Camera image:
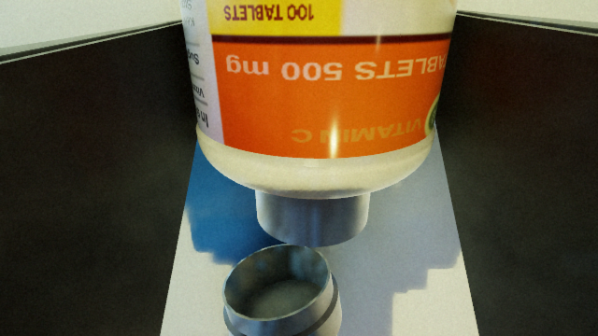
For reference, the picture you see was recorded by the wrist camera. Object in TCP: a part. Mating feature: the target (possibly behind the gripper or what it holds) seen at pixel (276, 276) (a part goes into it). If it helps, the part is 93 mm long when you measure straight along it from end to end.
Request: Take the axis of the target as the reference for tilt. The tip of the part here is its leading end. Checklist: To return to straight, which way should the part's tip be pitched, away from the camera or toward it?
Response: The tip should be pitched 7° toward the camera.
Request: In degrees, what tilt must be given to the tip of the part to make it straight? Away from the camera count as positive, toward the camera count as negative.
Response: -7°
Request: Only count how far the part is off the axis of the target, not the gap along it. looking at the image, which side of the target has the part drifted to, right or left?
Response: right
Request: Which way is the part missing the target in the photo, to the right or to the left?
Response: It's missing it to the right.
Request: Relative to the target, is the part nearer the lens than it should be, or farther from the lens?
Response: Nearer
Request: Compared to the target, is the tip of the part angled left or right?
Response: Left.
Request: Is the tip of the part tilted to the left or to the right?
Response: The tip is tilted to the left.
